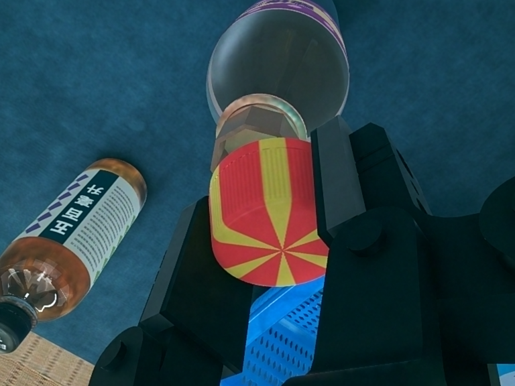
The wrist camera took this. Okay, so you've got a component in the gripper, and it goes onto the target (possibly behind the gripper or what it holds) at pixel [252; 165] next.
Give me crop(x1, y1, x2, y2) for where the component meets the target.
crop(110, 30, 410, 330)
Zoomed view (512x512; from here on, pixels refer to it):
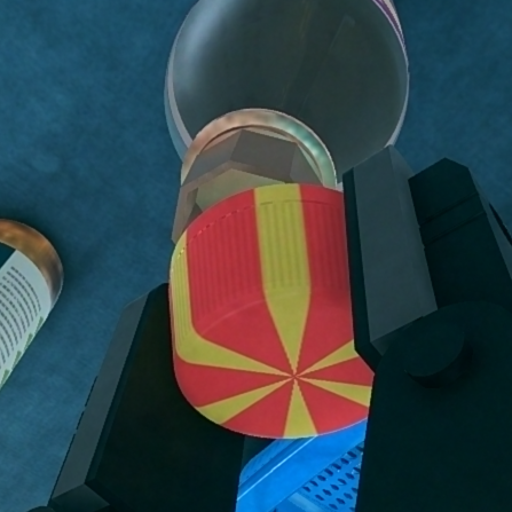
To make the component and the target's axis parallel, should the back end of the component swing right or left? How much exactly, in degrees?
12° left
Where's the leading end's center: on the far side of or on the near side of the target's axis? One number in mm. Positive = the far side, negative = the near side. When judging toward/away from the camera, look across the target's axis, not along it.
-8
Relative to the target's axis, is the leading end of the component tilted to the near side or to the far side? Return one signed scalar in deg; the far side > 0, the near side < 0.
-11
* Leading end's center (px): [284, 274]
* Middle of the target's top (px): [244, 231]
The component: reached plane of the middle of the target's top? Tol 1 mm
No
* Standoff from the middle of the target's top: 23 mm
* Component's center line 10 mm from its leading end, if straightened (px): [277, 314]
